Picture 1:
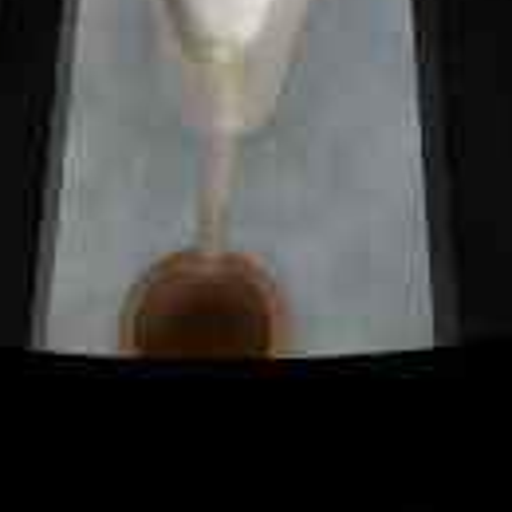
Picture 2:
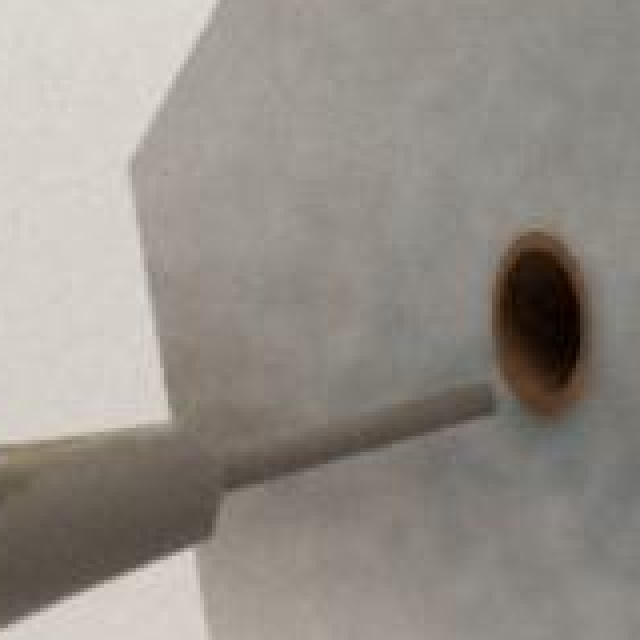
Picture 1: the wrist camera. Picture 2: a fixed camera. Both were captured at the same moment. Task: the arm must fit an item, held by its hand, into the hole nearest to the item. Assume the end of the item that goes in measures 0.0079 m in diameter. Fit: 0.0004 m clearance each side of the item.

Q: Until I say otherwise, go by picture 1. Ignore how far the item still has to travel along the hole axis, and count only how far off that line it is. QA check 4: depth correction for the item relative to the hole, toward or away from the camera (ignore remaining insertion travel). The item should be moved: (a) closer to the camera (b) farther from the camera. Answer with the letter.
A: a

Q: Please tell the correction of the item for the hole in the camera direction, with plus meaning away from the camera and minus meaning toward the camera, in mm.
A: -5 mm

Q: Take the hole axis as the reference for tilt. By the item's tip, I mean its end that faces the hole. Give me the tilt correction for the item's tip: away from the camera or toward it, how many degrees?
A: Away from the camera, 11°
